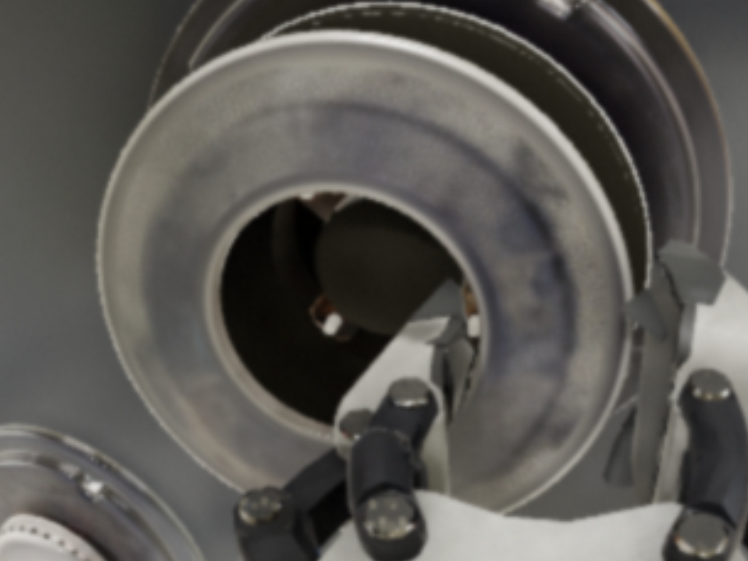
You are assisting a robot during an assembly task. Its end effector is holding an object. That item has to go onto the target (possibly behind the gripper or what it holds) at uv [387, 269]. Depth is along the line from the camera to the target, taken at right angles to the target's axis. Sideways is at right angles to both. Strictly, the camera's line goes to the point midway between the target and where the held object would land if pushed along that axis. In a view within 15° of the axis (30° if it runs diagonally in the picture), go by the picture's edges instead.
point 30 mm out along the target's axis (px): (355, 327)
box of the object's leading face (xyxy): [101, 31, 634, 531]
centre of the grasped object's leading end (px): (345, 317)
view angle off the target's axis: 29.9°
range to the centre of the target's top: 20.3 cm
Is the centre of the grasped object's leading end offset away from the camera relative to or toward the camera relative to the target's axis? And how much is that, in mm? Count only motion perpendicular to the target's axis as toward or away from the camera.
away, 6 mm
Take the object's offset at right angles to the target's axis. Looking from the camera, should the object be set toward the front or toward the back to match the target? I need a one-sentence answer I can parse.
It should be set toward the front.
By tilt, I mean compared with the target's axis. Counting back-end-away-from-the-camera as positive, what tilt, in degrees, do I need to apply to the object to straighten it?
2.8 degrees
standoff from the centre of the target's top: 20 mm
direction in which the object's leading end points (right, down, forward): [0.16, -0.47, 0.87]
